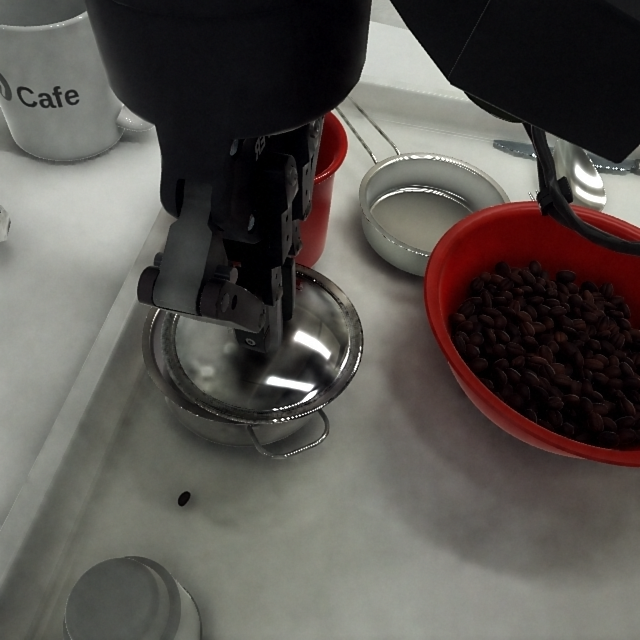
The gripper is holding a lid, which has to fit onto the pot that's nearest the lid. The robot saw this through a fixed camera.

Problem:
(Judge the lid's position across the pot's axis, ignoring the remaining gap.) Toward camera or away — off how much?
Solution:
4 mm toward the camera.
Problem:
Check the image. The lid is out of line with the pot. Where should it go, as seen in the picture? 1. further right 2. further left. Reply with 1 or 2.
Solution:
2
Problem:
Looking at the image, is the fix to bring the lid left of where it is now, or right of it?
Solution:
The fix is to bring it left.
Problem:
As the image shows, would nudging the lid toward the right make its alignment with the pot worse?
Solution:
Yes
